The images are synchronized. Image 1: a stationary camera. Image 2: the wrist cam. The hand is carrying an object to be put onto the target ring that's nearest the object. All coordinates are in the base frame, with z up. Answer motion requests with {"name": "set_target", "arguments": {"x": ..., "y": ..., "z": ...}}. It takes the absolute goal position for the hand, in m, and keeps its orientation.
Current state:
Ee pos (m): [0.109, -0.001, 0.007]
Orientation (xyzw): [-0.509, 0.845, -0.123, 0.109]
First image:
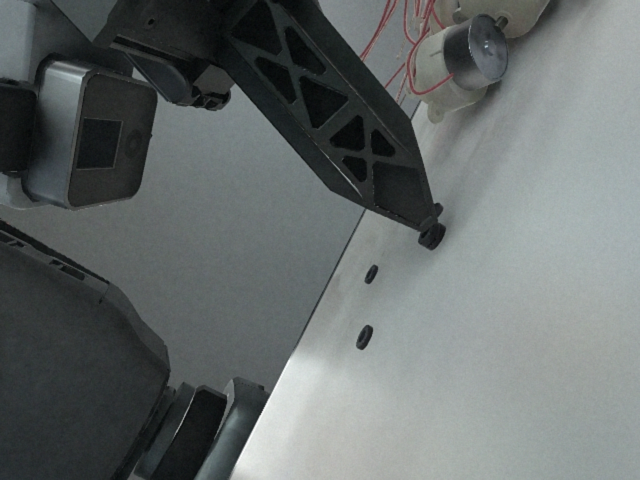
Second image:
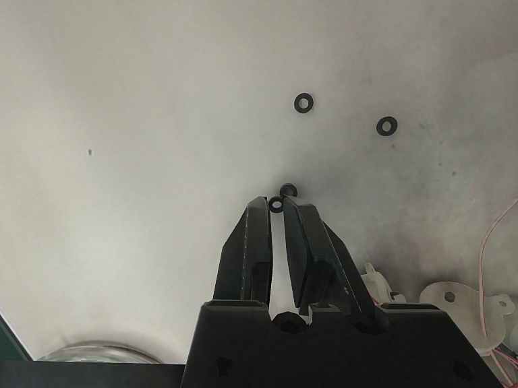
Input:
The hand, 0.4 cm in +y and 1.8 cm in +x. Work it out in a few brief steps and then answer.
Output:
Now at [0.109, -0.001, 0.007]
Move by [0.018, 0.004, 0.000]
x: 0.109 + 0.018 = 0.127
y: -0.001 + 0.004 = 0.003
z: 0.007 + 0.000 = 0.007
Final answer: {"name": "set_target", "arguments": {"x": 0.127, "y": 0.003, "z": 0.007}}
